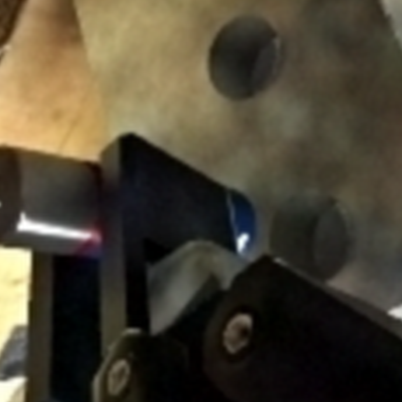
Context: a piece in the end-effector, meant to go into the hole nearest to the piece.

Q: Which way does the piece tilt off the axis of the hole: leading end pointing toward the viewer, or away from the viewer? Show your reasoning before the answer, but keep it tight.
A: Leading end at (227, 228)
30 mm back along its center line: (96, 210)
If it were straight, that would be at (105, 212)
The difference has a component of 9.9 px away from the viewer
At about 4.8 px/mm, that's 9.9 / 4.8 = 2.1 mm
Its back end leans asin(2.1 / 30) = 4° that way, so its leading end points toward the viewer
Answer: toward
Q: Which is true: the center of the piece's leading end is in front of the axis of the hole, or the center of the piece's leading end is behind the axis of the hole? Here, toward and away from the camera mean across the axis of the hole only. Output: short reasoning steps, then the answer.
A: Leading end at (227, 228), hole at (309, 238)
Gap along the axis ≈ 19.0 mm
Pushed straight in, it lands at (286, 235)
Its miss has a component of 22.6 px away from the viewer
Scale that way ≈ 4.5 px/mm
Offset = 22.6 / 4.5 = 5.0 mm
Answer: behind
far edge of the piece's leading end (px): (197, 224)
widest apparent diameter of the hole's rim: 96 px
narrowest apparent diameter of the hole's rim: 82 px
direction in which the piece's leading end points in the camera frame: [0.61, 0.20, 0.76]
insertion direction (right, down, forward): [0.56, 0.20, 0.80]
